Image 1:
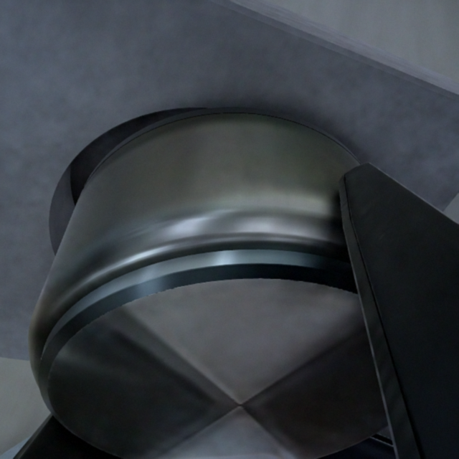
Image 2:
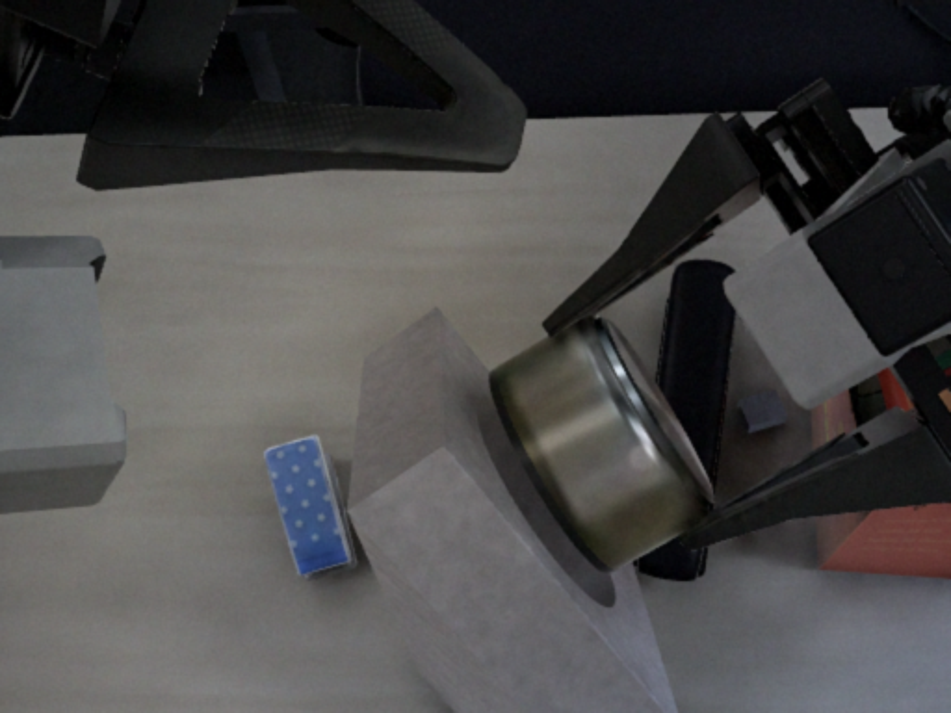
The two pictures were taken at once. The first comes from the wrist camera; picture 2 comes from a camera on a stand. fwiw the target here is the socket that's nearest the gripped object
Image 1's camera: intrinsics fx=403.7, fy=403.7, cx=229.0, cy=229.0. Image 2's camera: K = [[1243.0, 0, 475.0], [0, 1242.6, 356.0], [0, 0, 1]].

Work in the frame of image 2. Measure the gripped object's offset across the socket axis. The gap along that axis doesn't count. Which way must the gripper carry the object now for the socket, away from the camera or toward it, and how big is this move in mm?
Toward the camera, 2 mm.

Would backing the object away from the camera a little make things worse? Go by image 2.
Yes

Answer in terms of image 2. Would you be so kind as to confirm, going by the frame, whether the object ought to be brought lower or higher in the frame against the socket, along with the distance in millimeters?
Lower, 8 mm

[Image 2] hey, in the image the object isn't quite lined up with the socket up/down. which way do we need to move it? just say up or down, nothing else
down

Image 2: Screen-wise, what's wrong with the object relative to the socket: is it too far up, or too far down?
It's too far up on the screen.

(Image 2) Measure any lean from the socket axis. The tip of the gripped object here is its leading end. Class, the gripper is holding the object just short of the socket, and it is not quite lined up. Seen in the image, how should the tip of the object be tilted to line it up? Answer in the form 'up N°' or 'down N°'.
down 3.5°

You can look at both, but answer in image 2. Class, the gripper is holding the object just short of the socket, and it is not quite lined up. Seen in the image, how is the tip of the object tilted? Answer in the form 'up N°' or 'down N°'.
up 3.5°

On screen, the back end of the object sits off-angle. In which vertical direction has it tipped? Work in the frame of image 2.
Down
